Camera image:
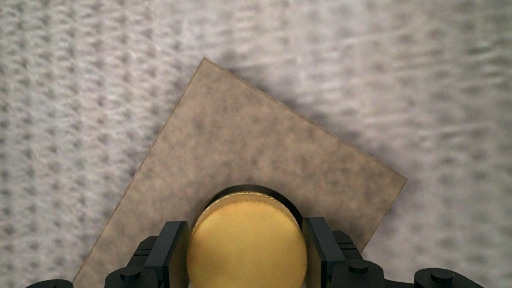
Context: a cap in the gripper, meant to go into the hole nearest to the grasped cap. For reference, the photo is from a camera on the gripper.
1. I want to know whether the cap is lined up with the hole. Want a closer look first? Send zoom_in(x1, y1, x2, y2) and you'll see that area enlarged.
zoom_in(150, 68, 370, 288)
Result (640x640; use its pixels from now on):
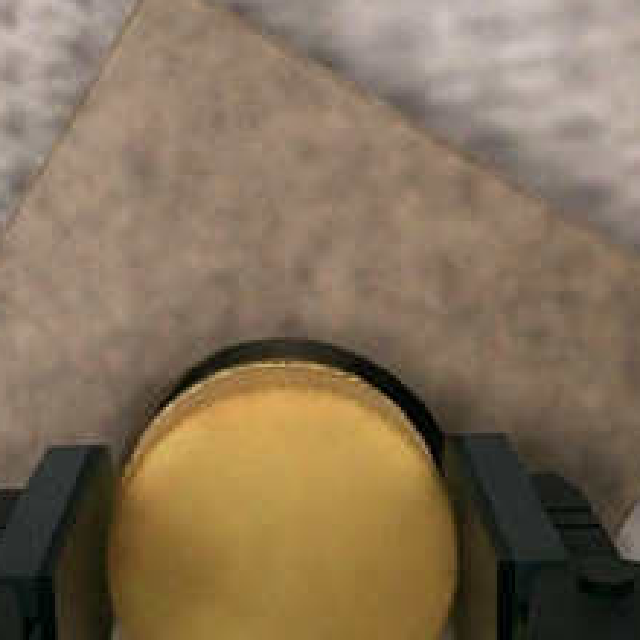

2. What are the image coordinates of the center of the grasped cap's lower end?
(281, 520)

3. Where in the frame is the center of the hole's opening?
(285, 519)

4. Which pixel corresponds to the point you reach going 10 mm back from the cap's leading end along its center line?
(282, 542)

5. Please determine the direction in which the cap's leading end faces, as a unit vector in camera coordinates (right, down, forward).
[-0.04, -0.03, 1.00]

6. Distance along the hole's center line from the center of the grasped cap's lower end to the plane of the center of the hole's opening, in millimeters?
4.3 mm

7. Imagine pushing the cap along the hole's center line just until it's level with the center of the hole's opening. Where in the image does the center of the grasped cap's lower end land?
(286, 512)

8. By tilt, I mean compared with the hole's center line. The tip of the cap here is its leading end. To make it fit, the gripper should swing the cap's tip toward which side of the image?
Right

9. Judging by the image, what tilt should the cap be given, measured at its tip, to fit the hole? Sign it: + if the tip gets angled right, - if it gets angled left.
10°

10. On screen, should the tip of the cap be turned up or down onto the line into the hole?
down

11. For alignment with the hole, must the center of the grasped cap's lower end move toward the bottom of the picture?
Yes

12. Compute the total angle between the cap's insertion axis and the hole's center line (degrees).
10
